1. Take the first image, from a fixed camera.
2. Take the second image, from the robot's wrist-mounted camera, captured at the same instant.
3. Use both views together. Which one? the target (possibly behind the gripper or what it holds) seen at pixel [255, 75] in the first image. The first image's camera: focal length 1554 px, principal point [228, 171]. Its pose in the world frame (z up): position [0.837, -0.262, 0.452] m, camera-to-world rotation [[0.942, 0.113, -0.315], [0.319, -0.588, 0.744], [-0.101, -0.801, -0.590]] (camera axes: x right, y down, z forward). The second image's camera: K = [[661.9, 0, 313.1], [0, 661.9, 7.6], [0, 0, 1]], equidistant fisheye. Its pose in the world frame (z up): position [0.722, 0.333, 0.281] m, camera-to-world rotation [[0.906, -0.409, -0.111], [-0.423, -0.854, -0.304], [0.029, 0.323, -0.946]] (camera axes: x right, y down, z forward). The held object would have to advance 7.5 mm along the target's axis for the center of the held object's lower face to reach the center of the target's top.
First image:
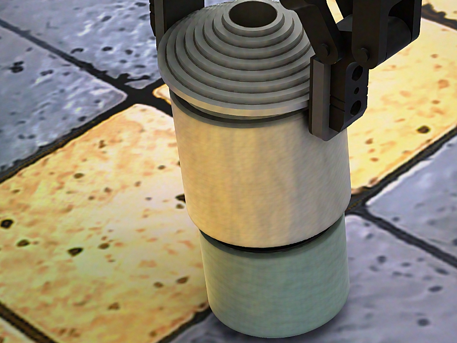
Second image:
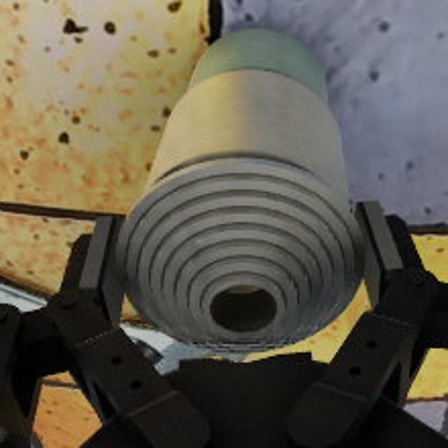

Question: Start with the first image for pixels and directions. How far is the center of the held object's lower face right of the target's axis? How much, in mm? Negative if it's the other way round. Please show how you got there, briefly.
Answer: Leading end at [253, 59], target at [255, 75]
Gap along the axis ≈ 7.5 mm
Pushed straight on, it lands at [255, 75]
Its miss has a component of 0.4 px left
Scale that way ≈ 2.53 px/mm
Offset = 0.4 / 2.53 = 0.2 mm
=> -0.2

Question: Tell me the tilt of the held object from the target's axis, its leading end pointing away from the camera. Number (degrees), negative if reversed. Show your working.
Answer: Leading end at [253, 59]
20 mm back along its center line: [253, 16]
If it were straight, that would be at [248, 15]
The difference has a component of 1.4 px towards the camera
At about 1.33 px/mm, that's 1.4 / 1.33 = 1.1 mm
Its back end leans asin(1.1 / 20) = 3° that way, so its leading end points away from the camera
=> 3

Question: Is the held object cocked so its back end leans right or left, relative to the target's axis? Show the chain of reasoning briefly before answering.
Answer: Leading end at [253, 59]
20 mm back along its center line: [253, 16]
If it were straight, that would be at [248, 15]
The difference has a component of 4.3 px right
At about 2.6 px/mm, that's 4.3 / 2.6 = 1.7 mm
Its back end leans asin(1.7 / 20) = 5° that way, so its leading end points left
=> right
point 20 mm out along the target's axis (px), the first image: [250, 31]
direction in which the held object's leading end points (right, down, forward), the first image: [0.02, 0.77, 0.63]
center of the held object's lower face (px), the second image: [241, 262]
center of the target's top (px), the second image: [243, 247]
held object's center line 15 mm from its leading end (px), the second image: [242, 295]
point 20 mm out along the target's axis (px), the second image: [239, 290]
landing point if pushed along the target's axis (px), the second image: [242, 247]

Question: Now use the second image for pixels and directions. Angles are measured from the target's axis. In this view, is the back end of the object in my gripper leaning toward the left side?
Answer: No

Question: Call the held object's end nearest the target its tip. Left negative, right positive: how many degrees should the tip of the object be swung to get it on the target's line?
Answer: 5°
